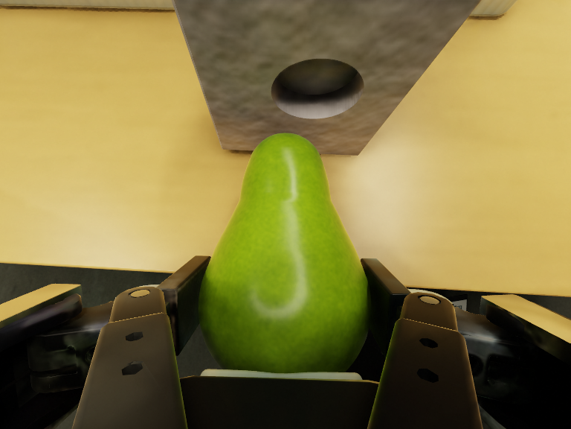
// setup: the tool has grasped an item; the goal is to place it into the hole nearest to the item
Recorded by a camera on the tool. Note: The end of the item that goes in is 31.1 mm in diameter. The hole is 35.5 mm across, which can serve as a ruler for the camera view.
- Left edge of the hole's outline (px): (270, 94)
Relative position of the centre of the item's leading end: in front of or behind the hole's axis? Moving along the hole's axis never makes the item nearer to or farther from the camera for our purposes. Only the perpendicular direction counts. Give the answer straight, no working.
Behind
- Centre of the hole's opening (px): (316, 93)
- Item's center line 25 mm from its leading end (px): (285, 196)
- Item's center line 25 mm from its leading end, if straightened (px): (284, 193)
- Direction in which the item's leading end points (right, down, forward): [0.00, -1.00, 0.03]
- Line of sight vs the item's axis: 72°
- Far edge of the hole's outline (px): (314, 118)
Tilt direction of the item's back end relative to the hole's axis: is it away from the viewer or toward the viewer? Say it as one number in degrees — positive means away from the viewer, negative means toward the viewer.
10
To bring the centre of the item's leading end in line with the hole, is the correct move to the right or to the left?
Right
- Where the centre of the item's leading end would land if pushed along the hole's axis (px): (286, 108)
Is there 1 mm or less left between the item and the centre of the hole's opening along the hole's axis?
No
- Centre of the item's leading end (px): (285, 136)
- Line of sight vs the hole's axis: 54°
